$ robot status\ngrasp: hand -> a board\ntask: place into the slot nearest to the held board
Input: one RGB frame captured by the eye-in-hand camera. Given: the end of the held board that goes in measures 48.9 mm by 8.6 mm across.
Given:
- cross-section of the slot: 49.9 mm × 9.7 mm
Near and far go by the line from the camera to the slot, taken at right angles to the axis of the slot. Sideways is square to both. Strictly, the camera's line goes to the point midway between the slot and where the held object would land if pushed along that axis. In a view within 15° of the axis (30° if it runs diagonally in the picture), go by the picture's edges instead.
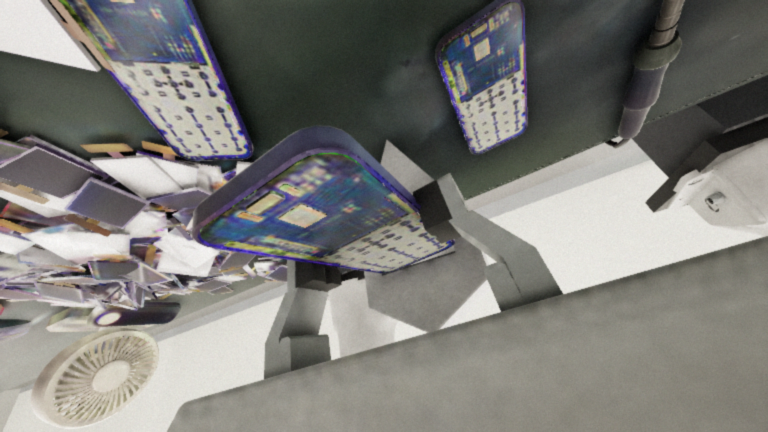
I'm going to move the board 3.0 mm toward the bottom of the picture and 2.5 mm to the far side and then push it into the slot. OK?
Not yet. Tilt the board's back end 3° toward the top of the picture and 3° to the far side, pivoting on its leading end. Roll it 5° clockwise, as seen from its back end. Then make that move, and push it straight in.
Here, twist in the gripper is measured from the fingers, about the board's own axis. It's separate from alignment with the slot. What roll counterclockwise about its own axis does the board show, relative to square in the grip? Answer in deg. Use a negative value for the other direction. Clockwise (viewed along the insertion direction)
1
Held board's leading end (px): (419, 254)
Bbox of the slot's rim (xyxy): [379, 237, 455, 275]
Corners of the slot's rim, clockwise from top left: (379, 261), (450, 237), (455, 252), (381, 275)
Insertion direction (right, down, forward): [0.48, 0.35, 0.81]
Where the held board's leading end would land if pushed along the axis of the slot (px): (420, 255)
